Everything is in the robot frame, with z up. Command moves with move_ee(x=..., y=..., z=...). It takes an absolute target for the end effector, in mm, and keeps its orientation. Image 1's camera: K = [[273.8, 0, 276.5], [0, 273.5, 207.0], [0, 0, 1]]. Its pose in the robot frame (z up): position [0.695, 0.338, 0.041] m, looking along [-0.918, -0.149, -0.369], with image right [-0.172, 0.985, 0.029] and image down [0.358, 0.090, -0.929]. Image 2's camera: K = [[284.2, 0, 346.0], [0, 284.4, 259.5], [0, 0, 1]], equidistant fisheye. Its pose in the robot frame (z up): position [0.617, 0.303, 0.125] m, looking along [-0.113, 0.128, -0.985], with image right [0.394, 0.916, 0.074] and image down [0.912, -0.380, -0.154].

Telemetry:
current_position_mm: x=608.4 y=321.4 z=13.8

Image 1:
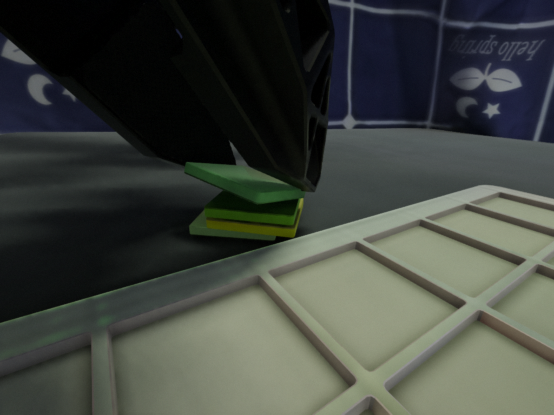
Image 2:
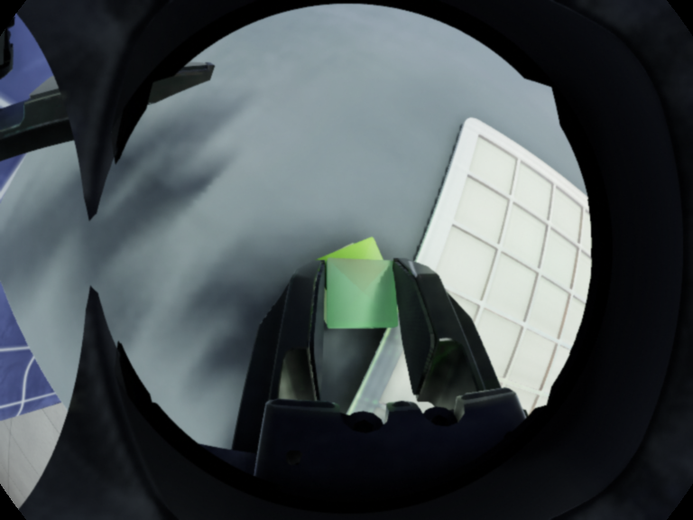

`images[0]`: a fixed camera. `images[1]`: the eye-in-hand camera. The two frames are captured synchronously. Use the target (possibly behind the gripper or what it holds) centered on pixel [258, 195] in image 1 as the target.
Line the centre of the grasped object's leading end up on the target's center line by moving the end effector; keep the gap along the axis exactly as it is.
move_ee(x=601.7, y=323.1, z=13.8)
